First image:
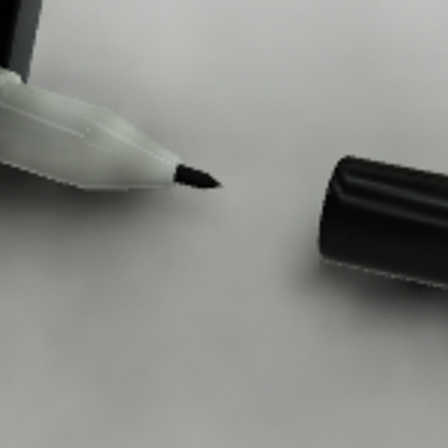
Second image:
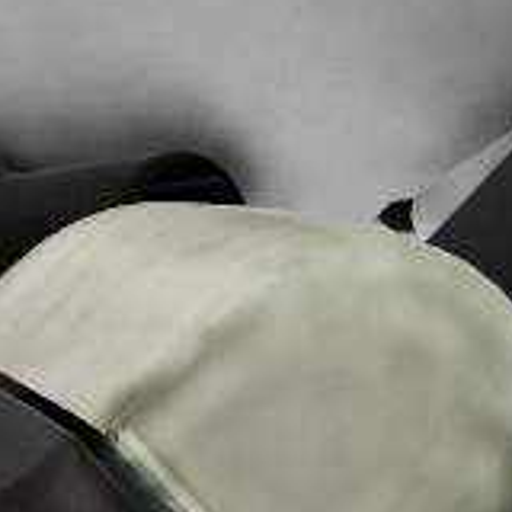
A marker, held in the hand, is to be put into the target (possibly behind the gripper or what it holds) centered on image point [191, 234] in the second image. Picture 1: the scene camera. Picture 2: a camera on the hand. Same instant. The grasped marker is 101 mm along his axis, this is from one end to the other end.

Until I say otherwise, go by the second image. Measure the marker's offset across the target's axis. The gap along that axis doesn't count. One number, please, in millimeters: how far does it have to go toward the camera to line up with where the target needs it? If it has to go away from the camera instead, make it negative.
+3 mm
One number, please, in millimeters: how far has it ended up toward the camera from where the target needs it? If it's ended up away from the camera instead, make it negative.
-3 mm
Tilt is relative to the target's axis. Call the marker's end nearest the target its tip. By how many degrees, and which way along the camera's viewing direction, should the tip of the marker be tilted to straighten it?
8° toward the camera
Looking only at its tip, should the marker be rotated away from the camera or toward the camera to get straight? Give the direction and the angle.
Toward the camera, 8°
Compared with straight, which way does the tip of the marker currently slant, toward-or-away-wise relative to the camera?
Away from the camera
